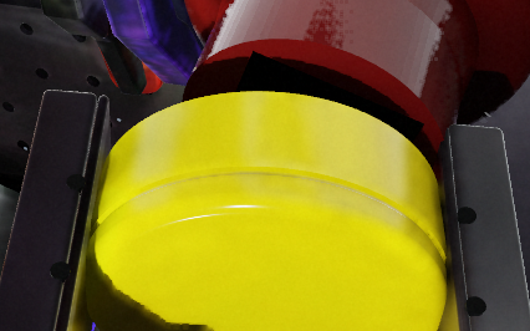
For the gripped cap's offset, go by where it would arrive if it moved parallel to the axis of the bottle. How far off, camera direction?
3.9 mm too far from the camera.

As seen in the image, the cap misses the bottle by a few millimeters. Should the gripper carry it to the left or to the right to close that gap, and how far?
To the right, 2.2 mm

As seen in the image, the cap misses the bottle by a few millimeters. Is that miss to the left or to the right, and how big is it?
To the left, 2.2 mm

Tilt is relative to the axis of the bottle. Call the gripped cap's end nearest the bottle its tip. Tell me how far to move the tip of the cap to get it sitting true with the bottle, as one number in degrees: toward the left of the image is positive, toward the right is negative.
-13°
